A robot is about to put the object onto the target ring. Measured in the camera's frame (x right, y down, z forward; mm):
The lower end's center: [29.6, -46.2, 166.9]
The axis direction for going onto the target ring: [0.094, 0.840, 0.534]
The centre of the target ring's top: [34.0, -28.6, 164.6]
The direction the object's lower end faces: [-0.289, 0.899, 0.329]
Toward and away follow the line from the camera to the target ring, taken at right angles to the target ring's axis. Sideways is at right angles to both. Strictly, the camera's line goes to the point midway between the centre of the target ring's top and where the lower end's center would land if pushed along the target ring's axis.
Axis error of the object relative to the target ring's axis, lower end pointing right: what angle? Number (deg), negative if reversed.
-20
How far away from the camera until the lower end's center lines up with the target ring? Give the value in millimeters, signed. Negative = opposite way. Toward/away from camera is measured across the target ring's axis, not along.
-10.7
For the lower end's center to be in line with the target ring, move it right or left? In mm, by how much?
right, 5.0 mm
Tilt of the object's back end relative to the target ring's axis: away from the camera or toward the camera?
away
